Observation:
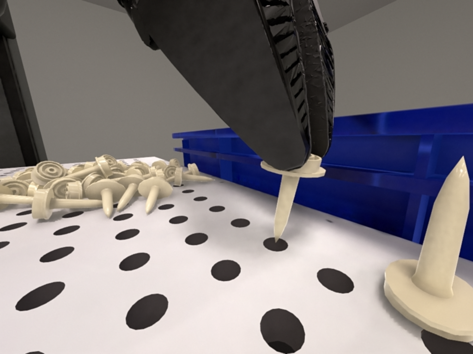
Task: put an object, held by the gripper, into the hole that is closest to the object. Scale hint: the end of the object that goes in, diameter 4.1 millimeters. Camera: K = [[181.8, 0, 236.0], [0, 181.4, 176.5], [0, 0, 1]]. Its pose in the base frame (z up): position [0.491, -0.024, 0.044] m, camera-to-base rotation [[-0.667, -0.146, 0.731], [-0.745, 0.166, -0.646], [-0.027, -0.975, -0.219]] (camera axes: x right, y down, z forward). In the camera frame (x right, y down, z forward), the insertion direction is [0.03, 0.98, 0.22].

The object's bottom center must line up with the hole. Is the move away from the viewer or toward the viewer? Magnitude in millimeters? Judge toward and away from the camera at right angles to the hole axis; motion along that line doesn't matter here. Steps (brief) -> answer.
Bottom at (275, 243), hole at (275, 244)
Gap along the axis ≈ 0.4 mm
Pushed straight in, it lands at (275, 243)
Its miss has a component of 0.1 px away from the viewer
Scale that way ≈ 1.36 px/mm
Offset = 0.1 / 1.36 = 0.1 mm
=> Toward, 0.1 mm
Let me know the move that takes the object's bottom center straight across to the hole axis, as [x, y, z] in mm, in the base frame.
[0.0, 0.1, 0.0]
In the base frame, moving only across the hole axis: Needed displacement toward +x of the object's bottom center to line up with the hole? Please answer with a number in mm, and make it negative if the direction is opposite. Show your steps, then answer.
Move to the right ≈ -0.1 mm, along [-0.81, -0.58, 0.00]
Move away from the viewer ≈ -0.1 mm, along [0.58, -0.81, 0.00]
x: -0.1 × -0.81 + -0.1 × 0.58 = 0.0 mm
=> 0.0
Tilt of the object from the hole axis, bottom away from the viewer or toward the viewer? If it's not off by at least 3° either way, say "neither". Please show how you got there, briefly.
Bottom at (275, 243)
30 mm back along its center line: (291, 175)
If it were straight, that would be at (277, 172)
The difference has a component of 1.3 px toward the viewer
At about 0.56 px/mm, that's 1.3 / 0.56 = 2.3 mm
Its upper end leans asin(2.3 / 30) = 4° that way, so its bottom points away from the viewer
=> Away
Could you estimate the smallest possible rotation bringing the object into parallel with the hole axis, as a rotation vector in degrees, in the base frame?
[-2, 10, 0]
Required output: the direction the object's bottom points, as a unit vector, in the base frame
[0.18, 0.03, -0.98]
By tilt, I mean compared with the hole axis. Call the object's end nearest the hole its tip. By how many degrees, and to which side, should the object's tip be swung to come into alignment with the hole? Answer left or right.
9 degrees, right
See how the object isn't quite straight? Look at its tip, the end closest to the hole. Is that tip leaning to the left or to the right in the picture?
Left
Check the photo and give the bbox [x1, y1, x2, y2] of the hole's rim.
[263, 237, 288, 251]
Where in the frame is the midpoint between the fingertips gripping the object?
(304, 163)
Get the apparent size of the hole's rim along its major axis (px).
25 px
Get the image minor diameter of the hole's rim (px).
14 px
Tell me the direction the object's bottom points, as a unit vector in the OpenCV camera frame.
[-0.12, 0.94, 0.33]
